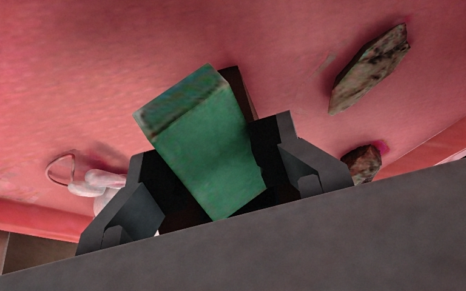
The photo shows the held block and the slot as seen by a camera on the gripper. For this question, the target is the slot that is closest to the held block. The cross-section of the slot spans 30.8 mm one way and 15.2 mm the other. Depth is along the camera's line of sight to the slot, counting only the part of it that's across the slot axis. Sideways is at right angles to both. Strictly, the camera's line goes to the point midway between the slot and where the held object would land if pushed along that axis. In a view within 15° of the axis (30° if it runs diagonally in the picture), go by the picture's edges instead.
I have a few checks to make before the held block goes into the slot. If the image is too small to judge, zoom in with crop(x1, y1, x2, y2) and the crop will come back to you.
crop(150, 70, 330, 250)
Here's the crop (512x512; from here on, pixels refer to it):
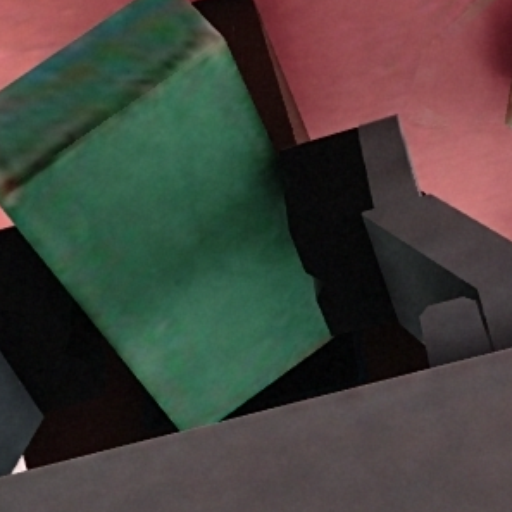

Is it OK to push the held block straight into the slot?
No. Roll the held block 27° clockwise, as seen from its rear end. Then slide it straight in.

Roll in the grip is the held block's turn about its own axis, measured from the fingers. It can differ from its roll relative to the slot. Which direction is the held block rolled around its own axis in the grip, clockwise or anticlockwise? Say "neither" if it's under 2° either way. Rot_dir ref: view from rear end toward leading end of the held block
anticlockwise

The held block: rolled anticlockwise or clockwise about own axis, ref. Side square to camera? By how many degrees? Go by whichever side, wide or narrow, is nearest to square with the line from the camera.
anticlockwise, 5°
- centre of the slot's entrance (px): (249, 356)
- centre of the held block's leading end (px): (249, 352)
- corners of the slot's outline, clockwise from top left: (147, 334), (344, 288), (359, 380), (152, 425)
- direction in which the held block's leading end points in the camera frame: [0.29, 0.55, 0.79]
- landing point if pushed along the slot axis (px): (251, 356)
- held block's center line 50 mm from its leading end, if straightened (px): (124, 149)
